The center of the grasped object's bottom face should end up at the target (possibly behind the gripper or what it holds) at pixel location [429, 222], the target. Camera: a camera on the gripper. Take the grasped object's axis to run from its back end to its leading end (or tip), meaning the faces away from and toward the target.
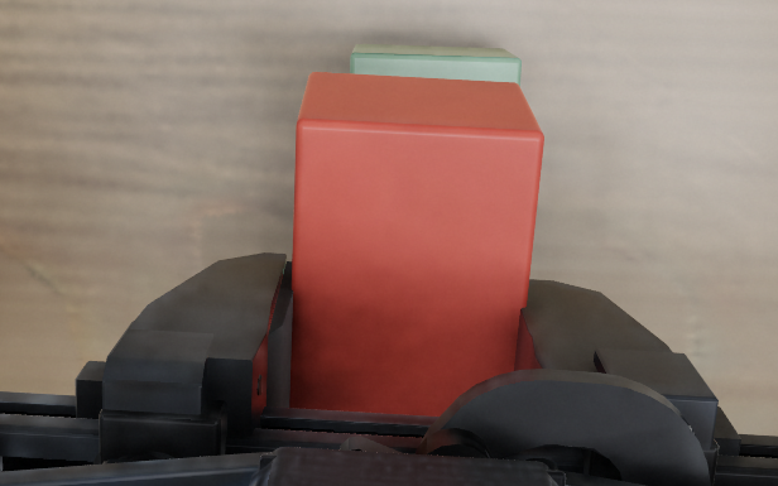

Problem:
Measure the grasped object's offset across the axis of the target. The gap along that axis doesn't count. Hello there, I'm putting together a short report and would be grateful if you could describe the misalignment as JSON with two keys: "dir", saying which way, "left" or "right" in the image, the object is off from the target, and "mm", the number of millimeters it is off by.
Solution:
{"dir": "left", "mm": 5}
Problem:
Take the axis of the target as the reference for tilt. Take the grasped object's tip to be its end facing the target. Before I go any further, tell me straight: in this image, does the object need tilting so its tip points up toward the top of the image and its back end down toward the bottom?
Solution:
No
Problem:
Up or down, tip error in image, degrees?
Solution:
Up 7°
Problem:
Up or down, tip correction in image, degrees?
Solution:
Down 7°
